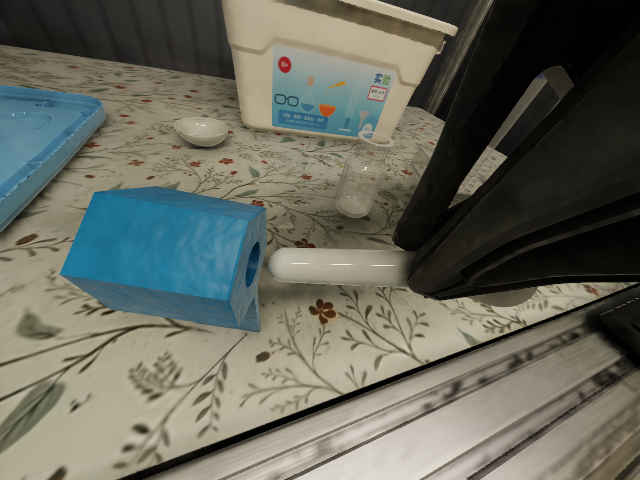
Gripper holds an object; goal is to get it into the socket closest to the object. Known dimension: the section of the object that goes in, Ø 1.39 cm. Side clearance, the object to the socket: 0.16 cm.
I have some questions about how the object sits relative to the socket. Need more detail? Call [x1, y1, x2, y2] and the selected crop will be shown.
[180, 200, 390, 410]
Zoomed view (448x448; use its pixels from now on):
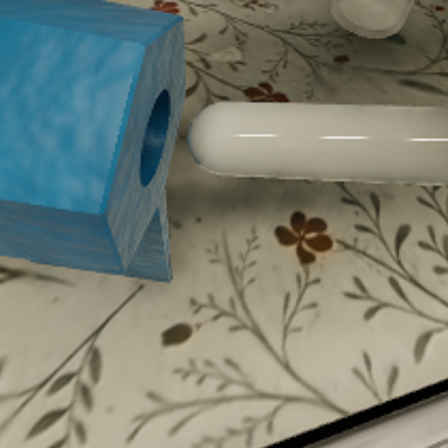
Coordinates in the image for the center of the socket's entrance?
(156, 137)
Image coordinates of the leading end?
(188, 136)
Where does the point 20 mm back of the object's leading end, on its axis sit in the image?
(299, 140)
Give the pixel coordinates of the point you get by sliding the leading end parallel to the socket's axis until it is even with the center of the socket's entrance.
(160, 131)
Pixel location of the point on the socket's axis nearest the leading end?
(185, 142)
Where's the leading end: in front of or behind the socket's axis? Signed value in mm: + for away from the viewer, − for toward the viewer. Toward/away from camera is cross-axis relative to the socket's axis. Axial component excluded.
2.1
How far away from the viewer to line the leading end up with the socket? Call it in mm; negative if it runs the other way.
-2.1
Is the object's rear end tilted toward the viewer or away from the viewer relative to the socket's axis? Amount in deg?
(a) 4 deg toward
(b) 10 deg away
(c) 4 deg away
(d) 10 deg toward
a
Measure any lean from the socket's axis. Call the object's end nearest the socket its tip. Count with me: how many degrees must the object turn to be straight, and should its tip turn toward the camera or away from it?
4 degrees, toward the camera.
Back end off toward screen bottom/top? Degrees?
Toward screen top, 8°
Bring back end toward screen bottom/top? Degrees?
Toward screen bottom, 8°
